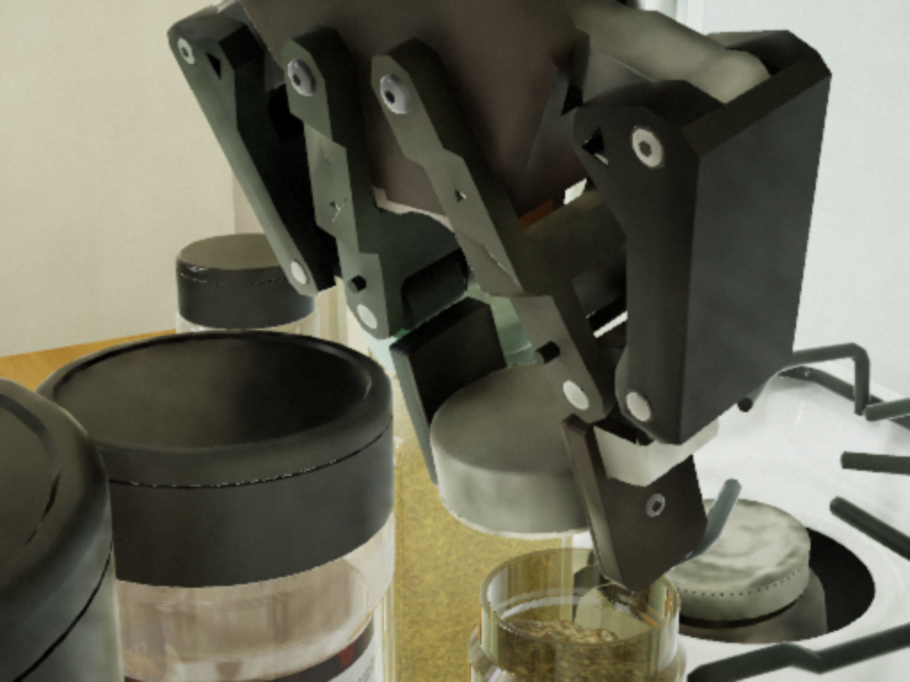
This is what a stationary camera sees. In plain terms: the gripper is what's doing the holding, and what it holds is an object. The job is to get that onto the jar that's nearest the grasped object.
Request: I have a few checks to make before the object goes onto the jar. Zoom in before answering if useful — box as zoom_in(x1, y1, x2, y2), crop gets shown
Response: zoom_in(350, 252, 780, 682)
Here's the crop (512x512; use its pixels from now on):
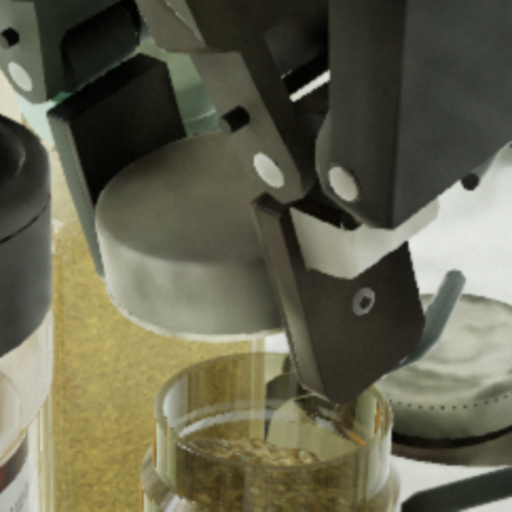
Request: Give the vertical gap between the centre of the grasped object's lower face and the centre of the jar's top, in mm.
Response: 25.2
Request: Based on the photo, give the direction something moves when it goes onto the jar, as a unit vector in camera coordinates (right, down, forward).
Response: [0.00, 0.94, 0.34]
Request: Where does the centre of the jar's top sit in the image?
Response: (272, 406)
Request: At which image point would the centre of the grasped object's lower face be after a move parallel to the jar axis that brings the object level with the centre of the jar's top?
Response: (241, 401)
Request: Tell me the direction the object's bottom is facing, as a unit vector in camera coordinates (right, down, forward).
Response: [0.16, 0.89, 0.43]
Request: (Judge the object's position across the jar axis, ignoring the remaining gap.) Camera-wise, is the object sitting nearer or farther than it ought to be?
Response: farther
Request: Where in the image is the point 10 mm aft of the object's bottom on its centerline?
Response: (236, 209)
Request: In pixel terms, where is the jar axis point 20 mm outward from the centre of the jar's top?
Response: (275, 296)
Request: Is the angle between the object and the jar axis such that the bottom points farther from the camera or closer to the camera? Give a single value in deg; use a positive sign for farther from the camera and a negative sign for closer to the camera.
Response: 7
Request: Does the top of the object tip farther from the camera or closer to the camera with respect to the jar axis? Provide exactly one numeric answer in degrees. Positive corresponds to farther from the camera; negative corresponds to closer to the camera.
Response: -7
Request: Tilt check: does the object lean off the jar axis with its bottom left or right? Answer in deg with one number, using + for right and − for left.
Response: 9
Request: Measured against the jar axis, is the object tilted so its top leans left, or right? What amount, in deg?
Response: 9 deg left
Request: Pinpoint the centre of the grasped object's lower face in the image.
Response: (244, 263)
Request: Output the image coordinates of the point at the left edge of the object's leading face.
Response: (106, 276)
